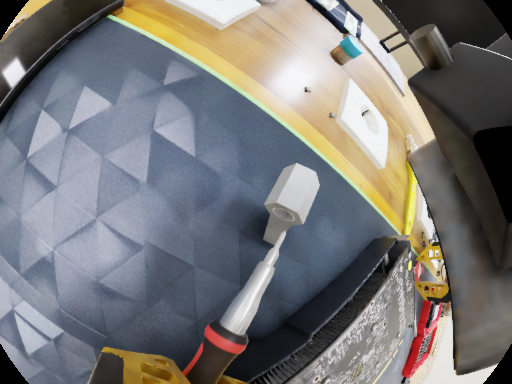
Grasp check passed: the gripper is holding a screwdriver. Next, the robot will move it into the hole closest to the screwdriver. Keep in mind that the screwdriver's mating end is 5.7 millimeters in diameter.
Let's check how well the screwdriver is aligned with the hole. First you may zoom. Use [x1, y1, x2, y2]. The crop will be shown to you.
[190, 190, 320, 320]
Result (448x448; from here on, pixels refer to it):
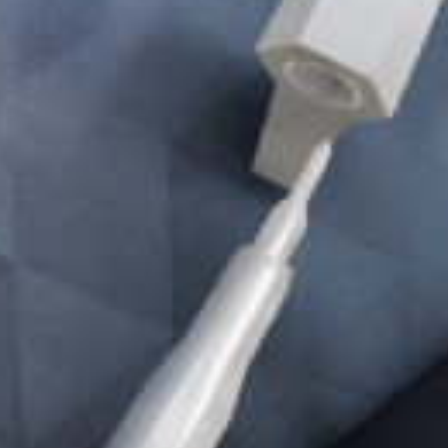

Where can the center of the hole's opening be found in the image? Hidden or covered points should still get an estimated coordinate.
x=322, y=85

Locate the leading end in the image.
x=329, y=138

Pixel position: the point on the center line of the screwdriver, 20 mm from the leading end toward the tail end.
x=246, y=297

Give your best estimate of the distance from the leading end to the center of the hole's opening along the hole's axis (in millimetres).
3.5

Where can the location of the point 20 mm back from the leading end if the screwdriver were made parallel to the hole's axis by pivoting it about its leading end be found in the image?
x=247, y=298

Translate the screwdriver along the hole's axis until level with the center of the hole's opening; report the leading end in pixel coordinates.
x=342, y=111

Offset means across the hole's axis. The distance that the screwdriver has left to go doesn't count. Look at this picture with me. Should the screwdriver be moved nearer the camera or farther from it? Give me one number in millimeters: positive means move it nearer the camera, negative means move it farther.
+4.6 mm

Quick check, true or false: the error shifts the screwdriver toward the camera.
False

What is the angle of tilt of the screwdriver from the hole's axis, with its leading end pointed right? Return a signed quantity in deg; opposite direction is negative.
+1

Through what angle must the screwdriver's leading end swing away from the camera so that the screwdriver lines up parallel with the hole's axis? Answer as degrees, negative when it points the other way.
0

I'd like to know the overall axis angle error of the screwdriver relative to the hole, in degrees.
1
